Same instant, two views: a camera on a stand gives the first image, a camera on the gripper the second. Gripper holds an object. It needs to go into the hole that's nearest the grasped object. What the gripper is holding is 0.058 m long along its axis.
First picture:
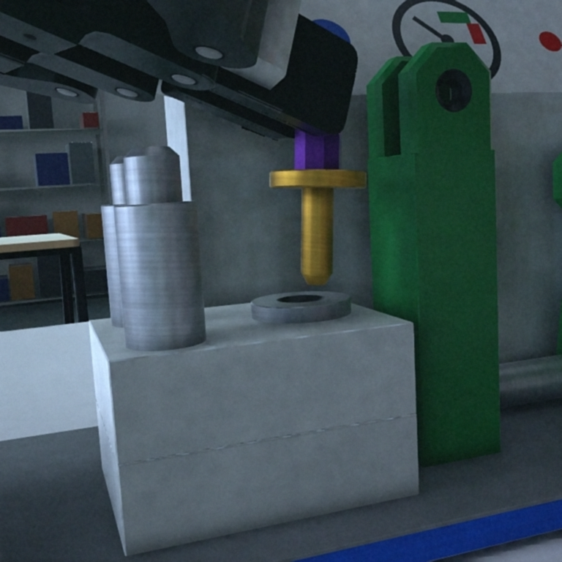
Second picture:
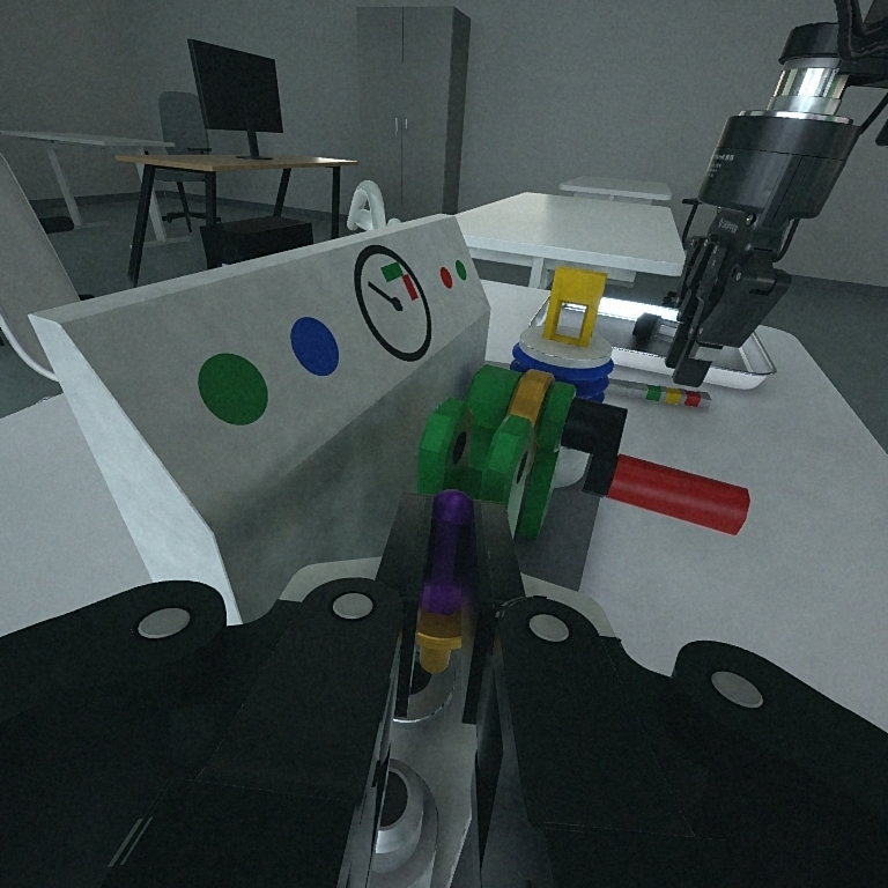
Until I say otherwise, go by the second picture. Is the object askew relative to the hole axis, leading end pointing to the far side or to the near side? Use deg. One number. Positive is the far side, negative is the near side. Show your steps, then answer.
If it were straight, the object would be seen about 29° from end-on
It's seen about 33° from end-on
Its tail end leans 33 - 29 = 4° to the far side, so its leading end points to the near side
Final answer: -4
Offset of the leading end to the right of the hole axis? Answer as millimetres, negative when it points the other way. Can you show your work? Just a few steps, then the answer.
Leading end at (433, 665), hole at (409, 671)
Gap along the axis ≈ 4.3 mm
Pushed straight in, it lands at (432, 674)
Its miss has a component of 23.8 px right
Scale that way ≈ 3.6 px/mm
Offset = 23.8 / 3.6 = 6.6 mm
Final answer: 6.6
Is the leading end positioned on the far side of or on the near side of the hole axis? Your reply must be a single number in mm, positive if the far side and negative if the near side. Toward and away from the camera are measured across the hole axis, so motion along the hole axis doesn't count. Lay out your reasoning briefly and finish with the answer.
The second picture: leading end at (433, 665), hole at (409, 671)
The first picture: leading end at (316, 284), hole at (300, 298)
Let g be the gap along the axis, d the offset away from the second picture's camera, and s the offset to the right in the second picture
s ≈ 6.6 mm
In the second picture it looks 1.4 mm out along the axis: 0.48 g + 0.88 d - 0.04 s = 1.4
In the first picture it looks 3.4 mm out along the axis: 0.99 g + 0.1 d - 0.11 s = 3.4
Solving: g = 4.2 mm, d = -0.4 mm
Final answer: -0.4
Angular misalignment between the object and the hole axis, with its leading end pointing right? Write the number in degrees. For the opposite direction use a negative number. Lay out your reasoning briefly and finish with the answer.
Leading end at (433, 665)
50 mm back along its center line: (450, 525)
If it were straight, that would be at (445, 536)
The difference has a component of 5.1 px right
At about 4.71 px/mm, that's 5.1 / 4.71 = 1.1 mm
Its tail end leans asin(1.1 / 50) = 1° that way, so its leading end points left
Final answer: -1
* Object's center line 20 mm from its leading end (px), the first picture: (317, 204)
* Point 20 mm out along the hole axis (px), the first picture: (296, 221)
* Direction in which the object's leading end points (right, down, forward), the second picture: [-0.08, 0.86, 0.51]
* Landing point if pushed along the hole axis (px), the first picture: (317, 300)
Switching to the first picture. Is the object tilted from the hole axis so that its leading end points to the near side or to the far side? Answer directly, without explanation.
Near side
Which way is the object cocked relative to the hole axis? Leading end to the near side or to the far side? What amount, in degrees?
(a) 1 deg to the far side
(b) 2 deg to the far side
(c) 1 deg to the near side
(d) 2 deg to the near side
d
